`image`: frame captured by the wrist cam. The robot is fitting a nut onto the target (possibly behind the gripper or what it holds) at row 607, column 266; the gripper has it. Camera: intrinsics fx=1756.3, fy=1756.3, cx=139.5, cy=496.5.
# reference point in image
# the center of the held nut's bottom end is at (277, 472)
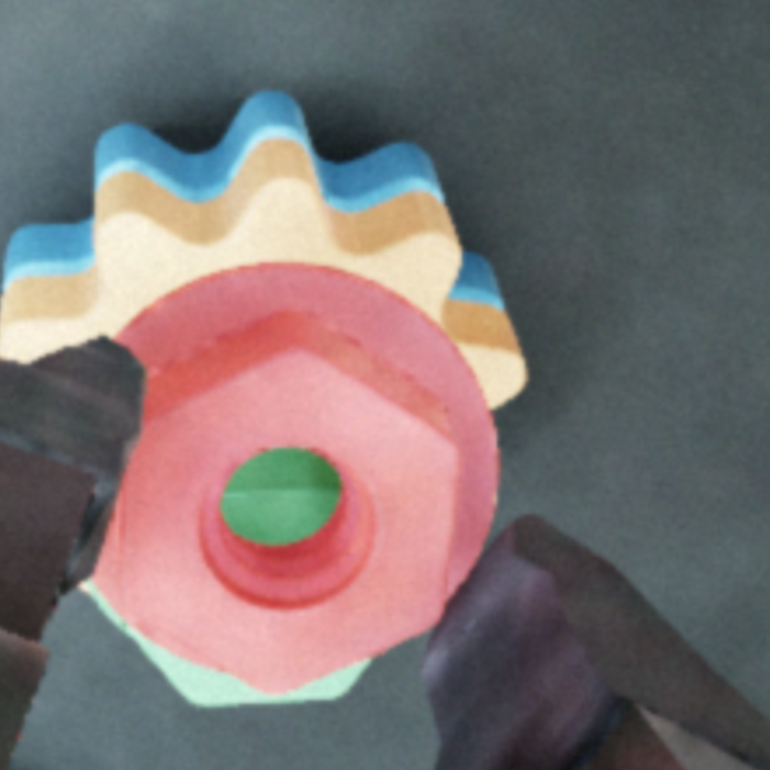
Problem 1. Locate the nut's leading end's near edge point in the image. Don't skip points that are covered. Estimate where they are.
(252, 261)
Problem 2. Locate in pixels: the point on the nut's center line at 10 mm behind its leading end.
(285, 516)
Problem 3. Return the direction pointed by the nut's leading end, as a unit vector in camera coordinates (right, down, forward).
[0.02, -0.34, 0.94]
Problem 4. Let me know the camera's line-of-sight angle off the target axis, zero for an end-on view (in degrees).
40
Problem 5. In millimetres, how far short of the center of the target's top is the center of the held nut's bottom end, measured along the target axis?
6 mm
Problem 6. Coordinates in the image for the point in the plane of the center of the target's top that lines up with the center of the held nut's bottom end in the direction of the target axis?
(272, 432)
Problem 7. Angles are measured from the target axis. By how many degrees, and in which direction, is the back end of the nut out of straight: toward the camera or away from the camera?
16°, toward the camera
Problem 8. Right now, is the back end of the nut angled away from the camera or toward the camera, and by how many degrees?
Toward the camera, 16 degrees
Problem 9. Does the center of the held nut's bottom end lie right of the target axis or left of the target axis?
right
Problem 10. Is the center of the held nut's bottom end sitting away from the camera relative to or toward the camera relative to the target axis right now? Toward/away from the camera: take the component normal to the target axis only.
toward
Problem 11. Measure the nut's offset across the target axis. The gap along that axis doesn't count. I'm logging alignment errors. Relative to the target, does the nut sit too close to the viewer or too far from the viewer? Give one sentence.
It sits too close to the viewer.
